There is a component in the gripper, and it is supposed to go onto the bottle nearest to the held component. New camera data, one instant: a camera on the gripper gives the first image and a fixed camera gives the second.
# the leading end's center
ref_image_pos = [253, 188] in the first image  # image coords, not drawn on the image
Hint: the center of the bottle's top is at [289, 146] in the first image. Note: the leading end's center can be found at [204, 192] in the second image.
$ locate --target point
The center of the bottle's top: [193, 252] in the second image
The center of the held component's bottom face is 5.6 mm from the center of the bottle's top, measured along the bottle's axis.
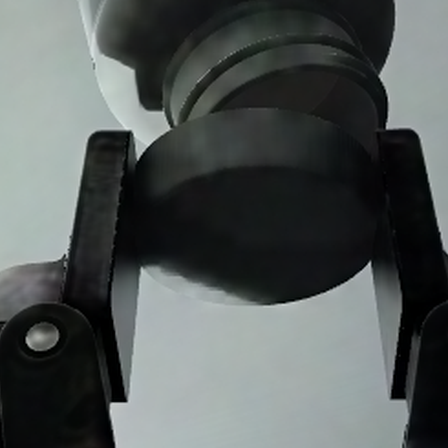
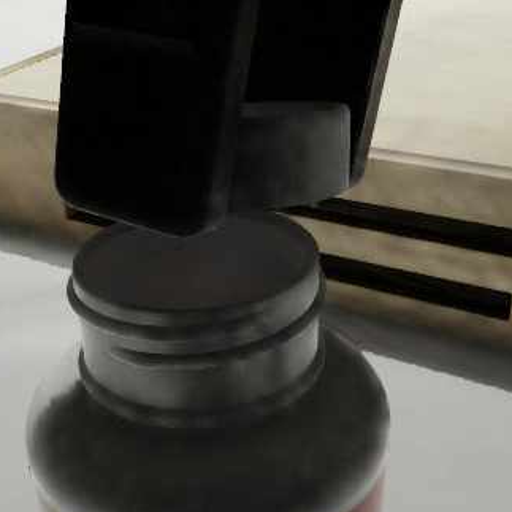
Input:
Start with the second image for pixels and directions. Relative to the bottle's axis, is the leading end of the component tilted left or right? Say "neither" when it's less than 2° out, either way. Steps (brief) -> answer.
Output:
Leading end at [204, 192]
10 mm back along its center line: [202, 119]
If it were straight, that would be at [201, 123]
The difference has a component of 1.8 px right
At about 7.23 px/mm, that's 1.8 / 7.23 = 0.2 mm
Its back end leans asin(0.2 / 10) = 1° that way, so its leading end points left
Final answer: neither
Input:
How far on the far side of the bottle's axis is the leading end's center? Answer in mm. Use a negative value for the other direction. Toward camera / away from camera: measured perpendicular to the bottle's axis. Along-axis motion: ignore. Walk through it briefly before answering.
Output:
The second image: leading end at [204, 192], bottle at [193, 252]
The first image: leading end at [253, 188], bottle at [289, 146]
Let g be the gap along the axis, d the offset away from the second image's camera, and s the offset to the right in the second image
s ≈ 2.1 mm
In the second image it looks 8.5 mm out along the axis: 0.9 g + 0.43 d = 8.5
In the first image it looks -8.1 mm across the axis (right is positive): -0.96 d - 0.27 s = -8.1
Solving: g = 5.7 mm, d = 7.8 mm
Final answer: 7.8
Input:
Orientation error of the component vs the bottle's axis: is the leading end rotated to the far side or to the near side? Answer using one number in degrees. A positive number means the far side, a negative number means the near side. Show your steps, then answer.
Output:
If it were straight, the component would be seen about 68° from end-on
It's seen about 82° from end-on
Its back end leans 82 - 68 = 14° to the far side, so its leading end points to the near side
Final answer: -14
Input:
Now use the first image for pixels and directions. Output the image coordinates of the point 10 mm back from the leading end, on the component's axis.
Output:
[255, 238]
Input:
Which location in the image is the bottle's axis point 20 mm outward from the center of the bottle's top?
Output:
[324, 233]
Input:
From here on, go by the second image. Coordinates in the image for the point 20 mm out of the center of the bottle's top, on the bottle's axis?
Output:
[184, 110]
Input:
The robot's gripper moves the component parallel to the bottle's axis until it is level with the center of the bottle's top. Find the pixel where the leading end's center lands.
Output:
[206, 228]
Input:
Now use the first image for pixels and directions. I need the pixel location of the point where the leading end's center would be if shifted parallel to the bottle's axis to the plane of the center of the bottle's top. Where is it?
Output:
[245, 164]
